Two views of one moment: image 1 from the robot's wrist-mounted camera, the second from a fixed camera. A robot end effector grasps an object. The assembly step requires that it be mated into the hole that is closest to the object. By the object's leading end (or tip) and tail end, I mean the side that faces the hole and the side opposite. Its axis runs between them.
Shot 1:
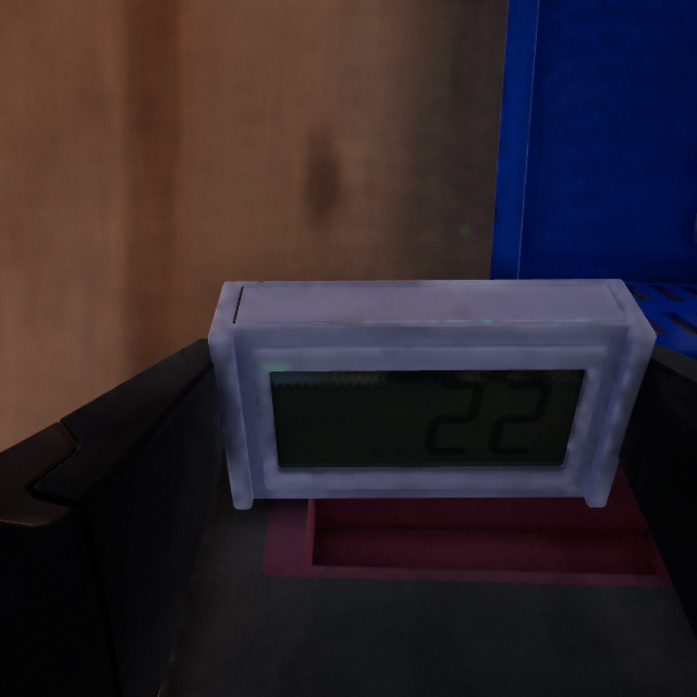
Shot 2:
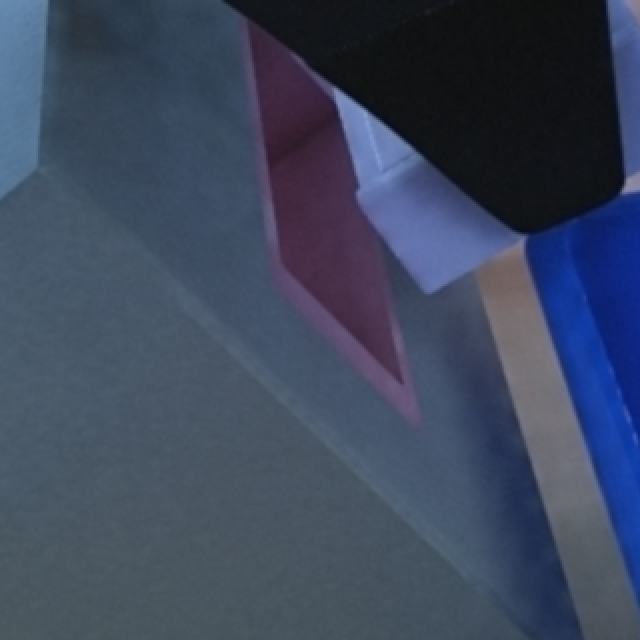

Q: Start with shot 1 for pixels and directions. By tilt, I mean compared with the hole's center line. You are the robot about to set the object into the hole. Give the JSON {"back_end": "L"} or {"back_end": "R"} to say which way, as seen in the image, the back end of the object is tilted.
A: {"back_end": "L"}
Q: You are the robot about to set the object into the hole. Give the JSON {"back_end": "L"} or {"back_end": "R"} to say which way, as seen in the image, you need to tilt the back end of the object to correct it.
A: {"back_end": "R"}
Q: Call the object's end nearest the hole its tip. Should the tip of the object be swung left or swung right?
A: It should be swung left.
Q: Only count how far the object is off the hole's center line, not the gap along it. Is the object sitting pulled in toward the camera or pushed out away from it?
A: Pushed out away from the camera, 1.1 mm.
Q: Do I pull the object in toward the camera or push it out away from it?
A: Pull it in toward the camera, 1.1 mm.
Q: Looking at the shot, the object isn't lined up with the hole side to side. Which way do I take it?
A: Right
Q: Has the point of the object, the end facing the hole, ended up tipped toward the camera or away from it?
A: Toward the camera
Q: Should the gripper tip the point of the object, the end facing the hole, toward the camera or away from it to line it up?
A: Away from it
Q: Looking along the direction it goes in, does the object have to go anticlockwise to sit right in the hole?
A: No
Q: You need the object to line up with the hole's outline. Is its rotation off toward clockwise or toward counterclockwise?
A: It's off toward counterclockwise.
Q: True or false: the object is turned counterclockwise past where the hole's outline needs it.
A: True
